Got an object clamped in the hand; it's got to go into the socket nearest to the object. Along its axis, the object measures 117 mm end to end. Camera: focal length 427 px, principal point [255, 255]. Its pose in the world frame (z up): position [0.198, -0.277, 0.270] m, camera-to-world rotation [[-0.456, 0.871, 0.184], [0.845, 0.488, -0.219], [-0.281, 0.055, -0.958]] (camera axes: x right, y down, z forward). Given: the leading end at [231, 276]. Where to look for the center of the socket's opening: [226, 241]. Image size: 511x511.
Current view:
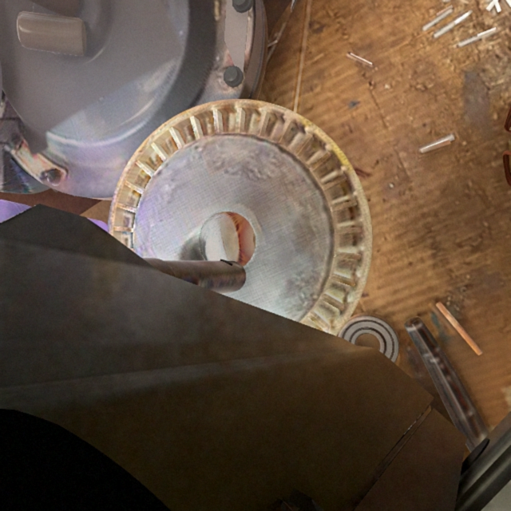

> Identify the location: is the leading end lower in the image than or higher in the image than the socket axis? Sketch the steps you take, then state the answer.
Leading end at [231, 276], socket at [226, 241]
Gap along the axis ≈ 2.9 mm
Pushed straight in, it lands at [233, 275]
Its miss has a component of 34.7 px down in the image
Scale that way ≈ 2.21 px/mm
Offset = 34.7 / 2.21 = 15.7 mm
Final answer: Lower
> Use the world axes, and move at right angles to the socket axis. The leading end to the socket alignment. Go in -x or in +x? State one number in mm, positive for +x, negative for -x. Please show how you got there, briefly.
Move down in the image ≈ -15.7 mm, along [0.77, 0.63, 0.00]
Move away from the camera ≈ 0.3 mm, along [0.63, -0.77, 0.00]
x: -15.7 × 0.77 + 0.3 × 0.63 = -11.9 mm
Final answer: -11.9
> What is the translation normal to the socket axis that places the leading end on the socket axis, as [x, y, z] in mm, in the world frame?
[-12.0, -10.2, 0.0]
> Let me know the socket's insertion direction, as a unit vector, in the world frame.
[0.00, 0.00, -1.00]
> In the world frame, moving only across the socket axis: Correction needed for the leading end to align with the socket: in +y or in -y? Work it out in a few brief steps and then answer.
Move down in the image ≈ -15.7 mm, along [0.77, 0.63, 0.00]
Move away from the camera ≈ 0.3 mm, along [0.63, -0.77, 0.00]
y: -15.7 × 0.63 + 0.3 × -0.77 = -10.1 mm
Final answer: -y
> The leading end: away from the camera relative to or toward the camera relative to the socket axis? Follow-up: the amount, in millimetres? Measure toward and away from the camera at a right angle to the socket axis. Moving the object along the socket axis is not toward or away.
Toward, 0.3 mm
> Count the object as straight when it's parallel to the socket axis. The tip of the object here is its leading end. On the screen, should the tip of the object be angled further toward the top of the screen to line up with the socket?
Yes
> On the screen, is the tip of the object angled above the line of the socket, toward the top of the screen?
No
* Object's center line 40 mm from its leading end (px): [194, 280]
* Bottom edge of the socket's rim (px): [232, 271]
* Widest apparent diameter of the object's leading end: 31 px
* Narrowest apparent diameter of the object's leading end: 29 px
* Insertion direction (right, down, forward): [0.28, -0.06, 0.96]
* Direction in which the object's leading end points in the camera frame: [0.28, 0.01, 0.96]
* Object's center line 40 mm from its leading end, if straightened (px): [194, 287]
